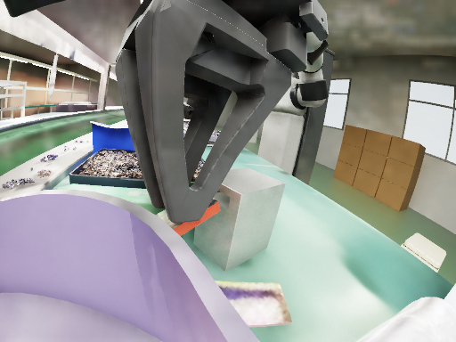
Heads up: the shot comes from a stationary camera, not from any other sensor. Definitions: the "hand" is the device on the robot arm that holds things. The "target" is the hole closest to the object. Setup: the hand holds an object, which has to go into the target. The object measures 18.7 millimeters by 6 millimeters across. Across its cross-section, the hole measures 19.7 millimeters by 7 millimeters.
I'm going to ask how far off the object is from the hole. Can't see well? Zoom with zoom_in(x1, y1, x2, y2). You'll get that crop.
zoom_in(140, 150, 250, 260)
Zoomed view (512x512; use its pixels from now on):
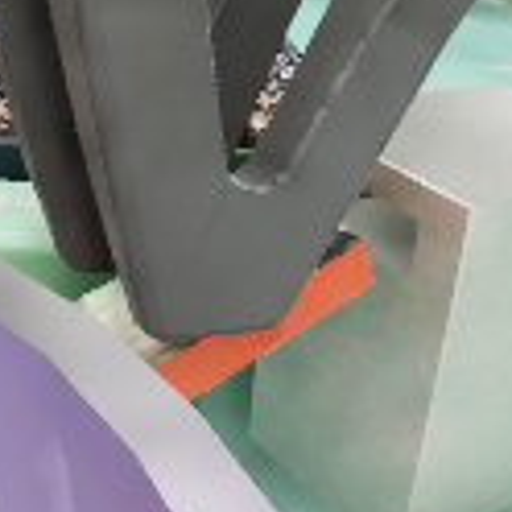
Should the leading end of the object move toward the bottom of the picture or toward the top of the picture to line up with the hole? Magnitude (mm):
Up, 1.6 mm
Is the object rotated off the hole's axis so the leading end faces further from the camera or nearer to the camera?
Nearer
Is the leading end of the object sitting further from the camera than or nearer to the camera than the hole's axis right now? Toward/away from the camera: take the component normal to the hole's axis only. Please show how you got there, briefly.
Leading end at (318,237), hole at (353,214)
Gap along the axis ≈ 3.4 mm
Pushed straight in, it lands at (341,232)
Its miss has a component of 15.9 px further from the camera
Scale that way ≈ 5.56 px/mm
Offset = 15.9 / 5.56 = 2.9 mm
Final answer: Further
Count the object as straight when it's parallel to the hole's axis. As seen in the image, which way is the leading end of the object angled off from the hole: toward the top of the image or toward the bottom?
top
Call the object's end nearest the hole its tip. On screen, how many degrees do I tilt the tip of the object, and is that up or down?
16°, down
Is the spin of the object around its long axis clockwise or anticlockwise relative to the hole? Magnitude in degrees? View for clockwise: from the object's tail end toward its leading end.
Anticlockwise, 10°
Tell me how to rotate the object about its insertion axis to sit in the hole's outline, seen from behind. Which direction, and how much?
Clockwise, 10 degrees
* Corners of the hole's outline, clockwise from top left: (304,154), (420,220), (409,280), (297,209)
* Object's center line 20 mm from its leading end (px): (168,325)
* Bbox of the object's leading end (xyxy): [265, 195, 377, 284]
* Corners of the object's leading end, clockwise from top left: (265,195), (365,235), (377,284), (278,238)
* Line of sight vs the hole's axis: 51°
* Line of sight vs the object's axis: 64°
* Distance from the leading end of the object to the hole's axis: 3.3 mm
